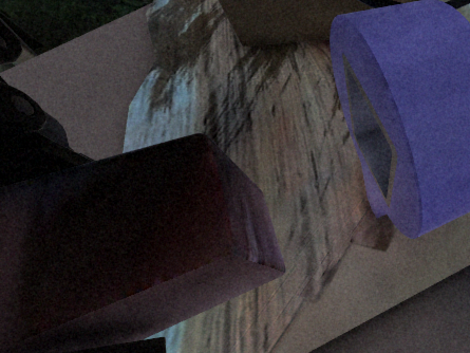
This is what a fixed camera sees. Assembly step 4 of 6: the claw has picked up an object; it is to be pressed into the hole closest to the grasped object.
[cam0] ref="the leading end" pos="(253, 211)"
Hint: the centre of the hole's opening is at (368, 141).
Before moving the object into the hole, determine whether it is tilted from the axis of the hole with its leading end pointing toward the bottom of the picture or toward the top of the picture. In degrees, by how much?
0°

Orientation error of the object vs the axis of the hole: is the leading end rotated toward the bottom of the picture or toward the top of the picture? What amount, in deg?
0°

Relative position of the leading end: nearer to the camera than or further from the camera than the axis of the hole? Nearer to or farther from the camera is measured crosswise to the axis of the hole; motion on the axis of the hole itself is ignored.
Nearer

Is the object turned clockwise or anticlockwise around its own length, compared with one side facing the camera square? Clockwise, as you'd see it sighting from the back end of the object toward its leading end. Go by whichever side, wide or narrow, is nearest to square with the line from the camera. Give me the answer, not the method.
Anticlockwise

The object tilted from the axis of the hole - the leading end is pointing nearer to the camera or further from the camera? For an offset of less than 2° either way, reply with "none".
none

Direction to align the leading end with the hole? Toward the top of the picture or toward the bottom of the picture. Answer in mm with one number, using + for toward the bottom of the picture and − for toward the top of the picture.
-12

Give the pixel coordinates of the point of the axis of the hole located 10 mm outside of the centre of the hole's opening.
(349, 147)

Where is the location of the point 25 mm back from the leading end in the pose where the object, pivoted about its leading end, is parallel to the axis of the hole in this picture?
(180, 239)

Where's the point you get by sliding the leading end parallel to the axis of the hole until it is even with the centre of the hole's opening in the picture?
(383, 163)
